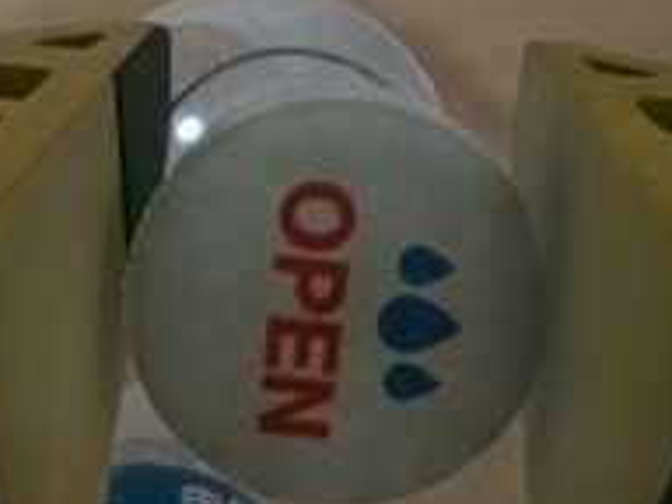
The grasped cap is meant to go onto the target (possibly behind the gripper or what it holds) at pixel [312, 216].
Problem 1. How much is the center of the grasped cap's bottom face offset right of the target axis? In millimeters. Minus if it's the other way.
0
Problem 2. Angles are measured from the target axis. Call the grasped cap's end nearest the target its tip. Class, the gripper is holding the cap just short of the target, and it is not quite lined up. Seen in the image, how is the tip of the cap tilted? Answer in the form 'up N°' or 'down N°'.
up 4°
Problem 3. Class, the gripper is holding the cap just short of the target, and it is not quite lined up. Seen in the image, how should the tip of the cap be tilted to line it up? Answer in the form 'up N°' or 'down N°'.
down 4°
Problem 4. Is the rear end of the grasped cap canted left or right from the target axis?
left
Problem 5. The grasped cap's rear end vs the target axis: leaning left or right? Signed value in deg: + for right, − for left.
-11
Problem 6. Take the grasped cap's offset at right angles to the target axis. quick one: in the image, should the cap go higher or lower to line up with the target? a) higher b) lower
a
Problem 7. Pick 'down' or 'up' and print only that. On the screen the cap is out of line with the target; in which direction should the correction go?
up
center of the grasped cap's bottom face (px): (336, 274)
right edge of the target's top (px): (451, 212)
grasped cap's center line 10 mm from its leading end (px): (337, 302)
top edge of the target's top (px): (312, 73)
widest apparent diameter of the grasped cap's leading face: 387 px
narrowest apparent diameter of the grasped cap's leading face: 370 px
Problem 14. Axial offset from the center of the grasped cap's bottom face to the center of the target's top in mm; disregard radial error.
Unclear from nearly end-on: roughly 10 to 23 mm. A look from the side would help.
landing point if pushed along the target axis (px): (308, 251)
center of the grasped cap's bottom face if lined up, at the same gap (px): (340, 235)
